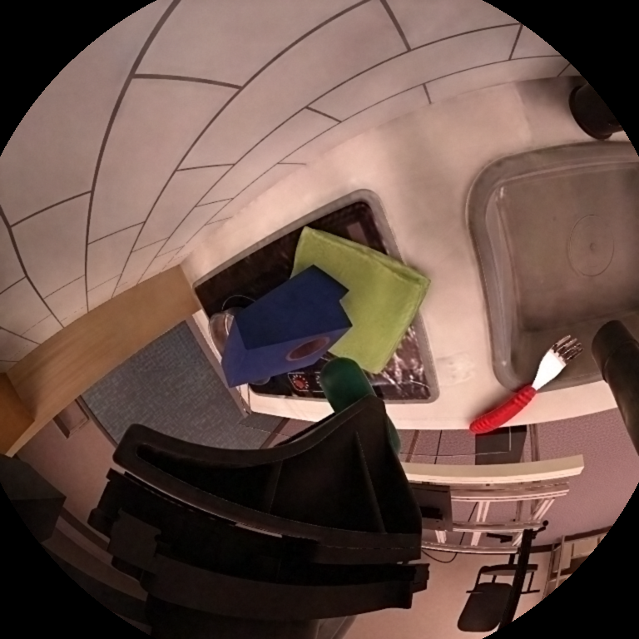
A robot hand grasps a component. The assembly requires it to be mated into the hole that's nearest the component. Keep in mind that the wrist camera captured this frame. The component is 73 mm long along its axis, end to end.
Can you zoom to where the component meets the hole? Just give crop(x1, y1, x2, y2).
crop(250, 260, 410, 420)
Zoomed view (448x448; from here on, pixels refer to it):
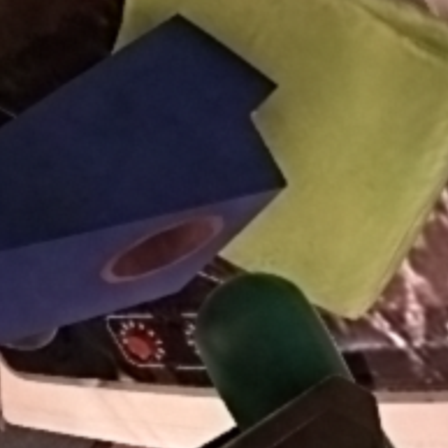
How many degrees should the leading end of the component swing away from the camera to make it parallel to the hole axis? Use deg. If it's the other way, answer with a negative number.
3
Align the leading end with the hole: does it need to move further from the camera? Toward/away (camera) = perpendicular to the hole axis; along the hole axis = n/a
Yes
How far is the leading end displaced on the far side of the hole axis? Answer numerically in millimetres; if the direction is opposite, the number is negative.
-14.4
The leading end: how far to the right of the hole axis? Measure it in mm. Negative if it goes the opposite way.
9.9
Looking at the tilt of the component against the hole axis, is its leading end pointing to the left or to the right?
Left
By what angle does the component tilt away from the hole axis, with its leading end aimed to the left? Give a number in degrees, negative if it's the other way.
2
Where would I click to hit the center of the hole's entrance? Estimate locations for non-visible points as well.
(163, 250)
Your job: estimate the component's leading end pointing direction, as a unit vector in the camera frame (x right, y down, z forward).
[-0.46, -0.83, 0.32]
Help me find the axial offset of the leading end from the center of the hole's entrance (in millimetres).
16.5 mm
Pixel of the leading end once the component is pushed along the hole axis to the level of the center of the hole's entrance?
(193, 215)
